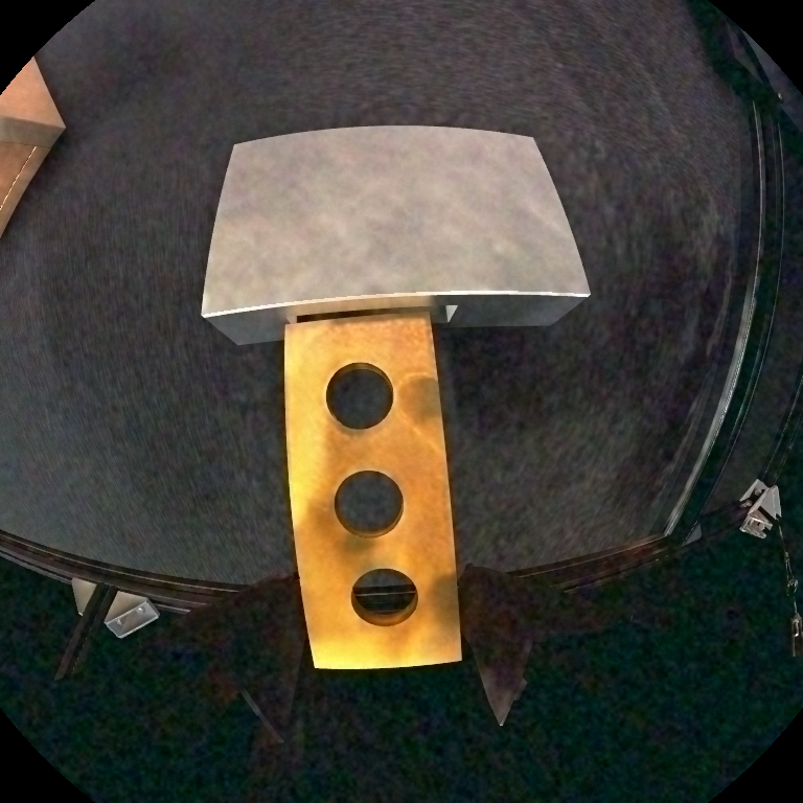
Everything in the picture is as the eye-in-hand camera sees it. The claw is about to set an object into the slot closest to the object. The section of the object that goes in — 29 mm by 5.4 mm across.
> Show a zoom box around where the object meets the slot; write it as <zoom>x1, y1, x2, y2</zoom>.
<zoom>80, 240, 560, 720</zoom>
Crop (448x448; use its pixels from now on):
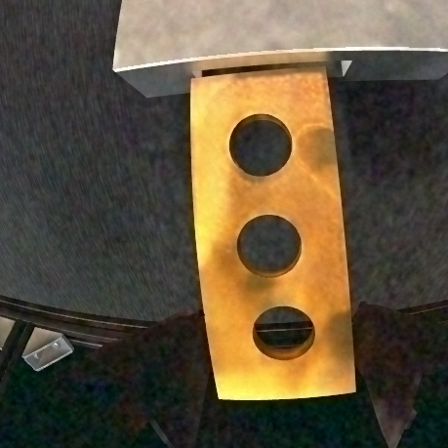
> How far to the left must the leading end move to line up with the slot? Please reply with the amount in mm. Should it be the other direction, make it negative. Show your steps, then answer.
Leading end at (258,74), slot at (272,72)
Gap along the axis ≈ 0.3 mm
Pushed straight in, it lands at (258,73)
Its miss has a component of 14.1 px to the left
Scale that way ≈ 4.66 px/mm
Offset = 14.1 / 4.66 = 3.0 mm
Final answer: -3.0
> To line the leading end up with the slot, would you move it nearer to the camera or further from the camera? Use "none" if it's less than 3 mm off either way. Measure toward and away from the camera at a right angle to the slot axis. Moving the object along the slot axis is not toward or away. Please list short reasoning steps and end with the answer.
Leading end at (258,74), slot at (272,72)
Gap along the axis ≈ 0.3 mm
Pushed straight in, it lands at (258,73)
Its miss has a component of 0.5 px nearer to the camera
Scale that way ≈ 1.74 px/mm
Offset = 0.5 / 1.74 = 0.3 mm
Final answer: none
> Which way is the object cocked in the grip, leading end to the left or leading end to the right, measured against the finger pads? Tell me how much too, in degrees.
0°
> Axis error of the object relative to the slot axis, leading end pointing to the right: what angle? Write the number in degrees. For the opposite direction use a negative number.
0
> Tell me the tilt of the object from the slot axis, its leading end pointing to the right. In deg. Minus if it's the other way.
0
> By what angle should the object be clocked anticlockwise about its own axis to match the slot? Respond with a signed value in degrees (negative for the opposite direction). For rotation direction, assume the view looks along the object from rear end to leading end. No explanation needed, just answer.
-1
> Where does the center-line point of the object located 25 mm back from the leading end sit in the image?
(265,192)
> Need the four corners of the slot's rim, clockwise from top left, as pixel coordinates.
(191,71), (352,60), (343,76), (201,86)
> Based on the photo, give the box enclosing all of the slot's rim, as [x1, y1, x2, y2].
[191, 60, 352, 86]
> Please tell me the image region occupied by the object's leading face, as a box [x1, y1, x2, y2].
[190, 65, 325, 84]
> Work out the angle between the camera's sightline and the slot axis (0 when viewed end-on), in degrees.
68
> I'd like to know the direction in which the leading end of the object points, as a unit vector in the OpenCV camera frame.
[-0.08, -0.99, 0.14]
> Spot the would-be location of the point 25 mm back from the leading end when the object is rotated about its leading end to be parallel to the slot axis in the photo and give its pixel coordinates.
(266,192)
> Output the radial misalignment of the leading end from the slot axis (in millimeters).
3.0
